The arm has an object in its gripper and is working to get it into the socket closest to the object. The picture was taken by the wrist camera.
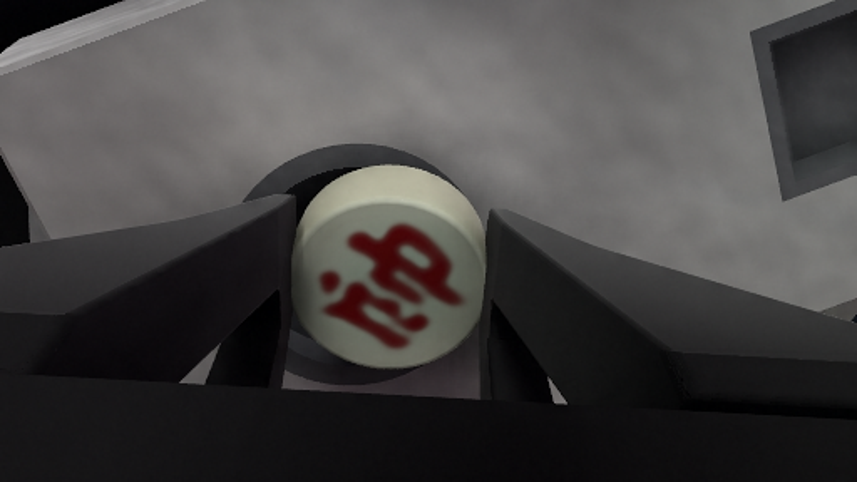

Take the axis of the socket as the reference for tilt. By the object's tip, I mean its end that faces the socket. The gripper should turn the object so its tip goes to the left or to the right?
So the tip goes to the left.

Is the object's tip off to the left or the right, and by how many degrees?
The right, 9°

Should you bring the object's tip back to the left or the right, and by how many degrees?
The left, 9°

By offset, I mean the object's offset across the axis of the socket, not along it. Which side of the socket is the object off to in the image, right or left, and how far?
Right, 5 mm

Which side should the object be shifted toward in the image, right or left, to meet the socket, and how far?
Left, 5 mm

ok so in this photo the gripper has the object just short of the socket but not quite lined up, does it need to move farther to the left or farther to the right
farther to the left

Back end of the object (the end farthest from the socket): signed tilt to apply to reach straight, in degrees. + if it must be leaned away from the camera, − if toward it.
-5°

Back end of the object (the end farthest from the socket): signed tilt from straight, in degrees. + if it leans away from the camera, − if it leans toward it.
5°

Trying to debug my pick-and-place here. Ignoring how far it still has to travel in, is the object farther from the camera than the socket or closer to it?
Closer
